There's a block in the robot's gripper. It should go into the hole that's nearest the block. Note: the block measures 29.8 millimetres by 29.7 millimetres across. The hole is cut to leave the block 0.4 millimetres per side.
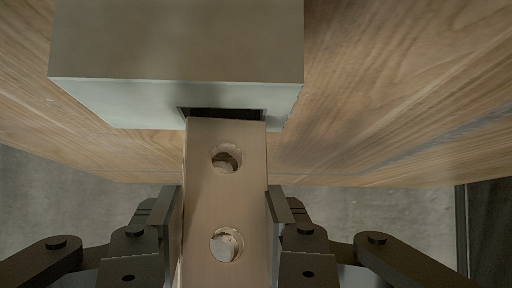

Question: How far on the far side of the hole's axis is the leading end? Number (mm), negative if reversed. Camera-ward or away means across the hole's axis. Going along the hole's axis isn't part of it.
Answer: +2.5
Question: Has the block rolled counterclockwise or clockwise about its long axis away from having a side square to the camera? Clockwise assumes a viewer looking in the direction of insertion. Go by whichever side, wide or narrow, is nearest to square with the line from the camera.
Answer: Clockwise
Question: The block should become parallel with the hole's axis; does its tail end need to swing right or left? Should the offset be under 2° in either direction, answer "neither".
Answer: neither
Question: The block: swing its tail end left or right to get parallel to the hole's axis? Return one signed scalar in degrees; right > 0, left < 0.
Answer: -1
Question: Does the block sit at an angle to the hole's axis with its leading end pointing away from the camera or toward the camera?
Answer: Away
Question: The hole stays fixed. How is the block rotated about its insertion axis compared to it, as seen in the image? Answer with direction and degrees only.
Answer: clockwise 9 degrees
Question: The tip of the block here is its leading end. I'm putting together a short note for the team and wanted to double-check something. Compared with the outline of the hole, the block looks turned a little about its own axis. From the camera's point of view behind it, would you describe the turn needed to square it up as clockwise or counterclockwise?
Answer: Counterclockwise
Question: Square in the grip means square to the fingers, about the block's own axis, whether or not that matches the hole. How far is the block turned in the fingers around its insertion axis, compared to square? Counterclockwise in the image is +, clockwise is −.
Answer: -7°
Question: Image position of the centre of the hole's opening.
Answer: (223, 118)
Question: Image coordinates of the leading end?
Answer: (222, 132)
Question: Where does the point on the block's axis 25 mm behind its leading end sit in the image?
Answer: (221, 193)
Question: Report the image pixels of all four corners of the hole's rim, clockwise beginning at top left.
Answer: (179, 107), (263, 109), (259, 127), (189, 126)
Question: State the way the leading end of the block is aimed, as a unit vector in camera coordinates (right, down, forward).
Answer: [-0.02, -0.94, 0.35]
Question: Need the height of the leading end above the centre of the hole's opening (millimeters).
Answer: 5.3
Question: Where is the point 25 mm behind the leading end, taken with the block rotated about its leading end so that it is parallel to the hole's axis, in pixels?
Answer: (220, 195)
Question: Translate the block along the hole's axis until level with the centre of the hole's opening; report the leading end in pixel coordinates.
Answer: (222, 120)
